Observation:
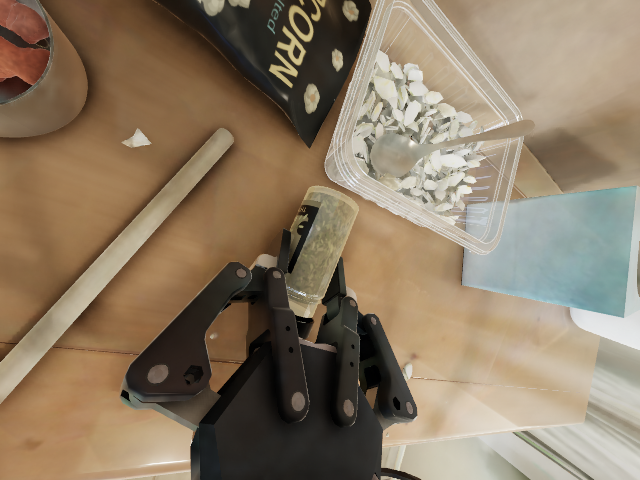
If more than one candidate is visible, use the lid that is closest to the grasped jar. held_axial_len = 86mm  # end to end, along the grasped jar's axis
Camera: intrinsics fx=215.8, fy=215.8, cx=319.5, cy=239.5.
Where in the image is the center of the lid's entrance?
(286, 309)

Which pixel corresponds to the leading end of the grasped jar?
(288, 305)

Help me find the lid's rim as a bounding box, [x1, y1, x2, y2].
[258, 298, 312, 322]

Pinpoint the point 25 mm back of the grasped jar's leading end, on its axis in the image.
(302, 273)

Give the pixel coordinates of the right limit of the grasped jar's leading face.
(313, 315)

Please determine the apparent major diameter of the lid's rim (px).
58 px

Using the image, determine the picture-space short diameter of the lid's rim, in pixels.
12 px

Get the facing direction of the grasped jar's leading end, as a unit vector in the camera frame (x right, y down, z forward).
[-0.38, 0.92, -0.12]

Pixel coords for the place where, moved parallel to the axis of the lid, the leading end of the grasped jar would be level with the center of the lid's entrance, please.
(286, 311)

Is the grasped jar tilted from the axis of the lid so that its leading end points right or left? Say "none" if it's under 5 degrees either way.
none

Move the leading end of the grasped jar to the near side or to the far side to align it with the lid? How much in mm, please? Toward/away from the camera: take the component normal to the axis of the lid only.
Hard to tell from this view: probably between 0.0 mm and 15.0 mm to the far side. I'd look again from closer, or from another side.

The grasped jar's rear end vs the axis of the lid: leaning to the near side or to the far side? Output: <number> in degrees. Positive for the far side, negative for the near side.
-1

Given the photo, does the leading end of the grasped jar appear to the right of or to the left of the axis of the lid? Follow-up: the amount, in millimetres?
right, 0.6 mm

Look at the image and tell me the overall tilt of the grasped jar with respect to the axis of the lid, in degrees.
2 degrees

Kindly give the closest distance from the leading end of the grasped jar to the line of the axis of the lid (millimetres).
3.6 mm
